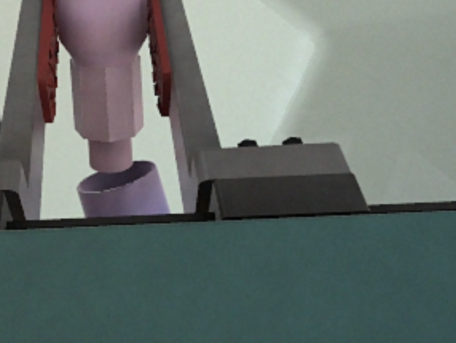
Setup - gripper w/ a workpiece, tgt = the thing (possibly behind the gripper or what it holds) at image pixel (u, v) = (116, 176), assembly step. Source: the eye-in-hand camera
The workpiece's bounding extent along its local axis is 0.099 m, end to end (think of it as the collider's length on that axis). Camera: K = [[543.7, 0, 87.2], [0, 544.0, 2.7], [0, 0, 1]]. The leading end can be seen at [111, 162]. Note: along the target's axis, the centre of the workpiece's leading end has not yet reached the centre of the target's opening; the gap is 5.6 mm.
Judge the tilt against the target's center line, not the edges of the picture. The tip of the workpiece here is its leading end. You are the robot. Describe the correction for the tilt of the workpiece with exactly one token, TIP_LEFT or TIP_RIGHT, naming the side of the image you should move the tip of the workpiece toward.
TIP_RIGHT

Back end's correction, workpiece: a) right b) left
b

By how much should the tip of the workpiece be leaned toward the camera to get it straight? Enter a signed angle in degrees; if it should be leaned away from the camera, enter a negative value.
13°

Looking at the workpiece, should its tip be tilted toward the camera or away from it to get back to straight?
toward

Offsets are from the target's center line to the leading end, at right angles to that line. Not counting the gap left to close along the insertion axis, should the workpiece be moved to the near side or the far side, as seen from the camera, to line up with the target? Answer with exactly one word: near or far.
far

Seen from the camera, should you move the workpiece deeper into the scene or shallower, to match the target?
Deeper

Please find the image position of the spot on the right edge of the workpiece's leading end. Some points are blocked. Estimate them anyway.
[132, 160]

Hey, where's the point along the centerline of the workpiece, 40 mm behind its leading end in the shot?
[103, 32]

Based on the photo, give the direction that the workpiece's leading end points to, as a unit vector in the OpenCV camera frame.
[0.06, 0.98, 0.17]

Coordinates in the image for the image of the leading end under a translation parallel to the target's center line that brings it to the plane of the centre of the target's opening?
[116, 180]

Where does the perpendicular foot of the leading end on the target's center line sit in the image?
[111, 158]
